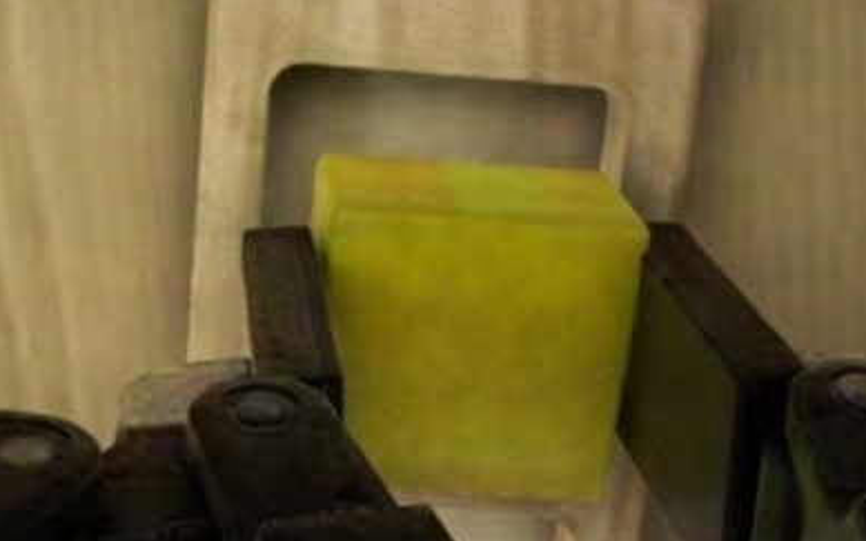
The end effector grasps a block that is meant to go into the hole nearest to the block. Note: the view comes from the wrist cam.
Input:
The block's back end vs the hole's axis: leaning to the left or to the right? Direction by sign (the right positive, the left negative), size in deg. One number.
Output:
2

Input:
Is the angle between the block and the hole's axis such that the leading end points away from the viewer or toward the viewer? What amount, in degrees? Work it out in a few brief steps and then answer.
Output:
If it were straight, the block would be seen about 17° from end-on
It's seen about 26° from end-on
Its back end leans 26 - 17 = 9° away from the viewer, so its leading end points toward the viewer
So: 9° toward

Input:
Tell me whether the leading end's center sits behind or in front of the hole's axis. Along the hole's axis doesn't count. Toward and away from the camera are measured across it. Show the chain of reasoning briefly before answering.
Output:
Leading end at (444, 290), hole at (432, 244)
Gap along the axis ≈ 5.1 mm
Pushed straight in, it lands at (440, 277)
Its miss has a component of 34.1 px away from the viewer
Scale that way ≈ 8.59 px/mm
Offset = 34.1 / 8.59 = 4.0 mm
So: behind

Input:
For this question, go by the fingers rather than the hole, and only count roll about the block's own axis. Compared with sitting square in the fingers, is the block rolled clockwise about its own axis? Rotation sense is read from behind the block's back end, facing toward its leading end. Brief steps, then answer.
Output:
Across its leading end, its midline runs from (302, 281) to (585, 299)
Square in the fingers, that would run from (302, 293) to (586, 287)
So it's rolled about 5° clockwise
So: yes

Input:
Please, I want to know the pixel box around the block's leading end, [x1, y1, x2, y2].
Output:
[289, 149, 607, 423]

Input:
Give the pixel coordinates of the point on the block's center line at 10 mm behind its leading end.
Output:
(460, 330)

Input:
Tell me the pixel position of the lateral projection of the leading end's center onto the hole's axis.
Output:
(436, 256)

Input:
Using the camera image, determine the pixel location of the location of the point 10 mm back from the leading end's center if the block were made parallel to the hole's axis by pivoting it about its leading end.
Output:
(452, 318)

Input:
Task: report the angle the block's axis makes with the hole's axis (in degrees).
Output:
9
